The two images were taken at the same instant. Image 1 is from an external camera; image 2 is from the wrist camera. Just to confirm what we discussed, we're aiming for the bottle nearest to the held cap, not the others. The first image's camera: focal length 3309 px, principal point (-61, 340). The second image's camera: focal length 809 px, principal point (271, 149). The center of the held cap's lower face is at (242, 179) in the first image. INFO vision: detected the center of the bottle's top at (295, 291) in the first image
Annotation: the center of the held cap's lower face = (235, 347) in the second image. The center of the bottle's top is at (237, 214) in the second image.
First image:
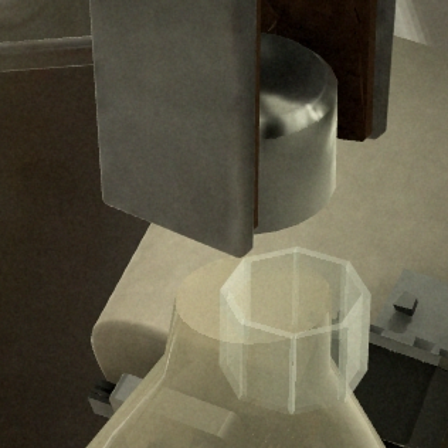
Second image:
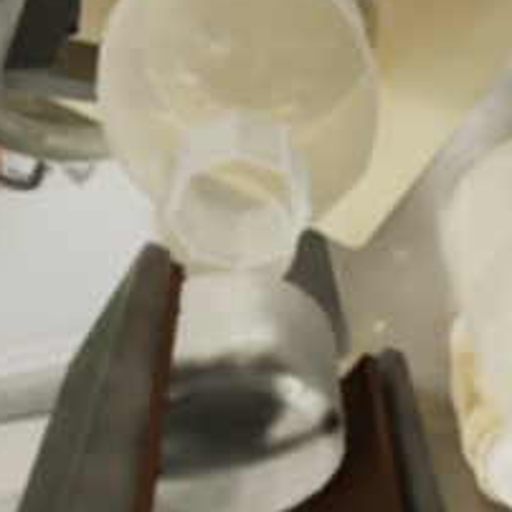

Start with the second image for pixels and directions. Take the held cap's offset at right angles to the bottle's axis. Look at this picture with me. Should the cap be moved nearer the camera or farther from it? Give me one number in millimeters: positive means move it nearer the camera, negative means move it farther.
+9 mm
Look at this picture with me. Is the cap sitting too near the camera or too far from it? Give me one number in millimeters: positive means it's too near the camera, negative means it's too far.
-9 mm
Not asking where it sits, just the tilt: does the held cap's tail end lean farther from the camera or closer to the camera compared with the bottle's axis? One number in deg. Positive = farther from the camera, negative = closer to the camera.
1
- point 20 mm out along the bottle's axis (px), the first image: (298, 193)
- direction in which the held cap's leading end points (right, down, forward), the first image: [0.06, 0.78, 0.62]
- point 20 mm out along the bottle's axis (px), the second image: (234, 291)
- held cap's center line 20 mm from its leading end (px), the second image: (232, 458)
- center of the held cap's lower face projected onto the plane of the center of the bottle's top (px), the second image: (239, 256)
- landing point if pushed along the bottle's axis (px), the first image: (241, 288)
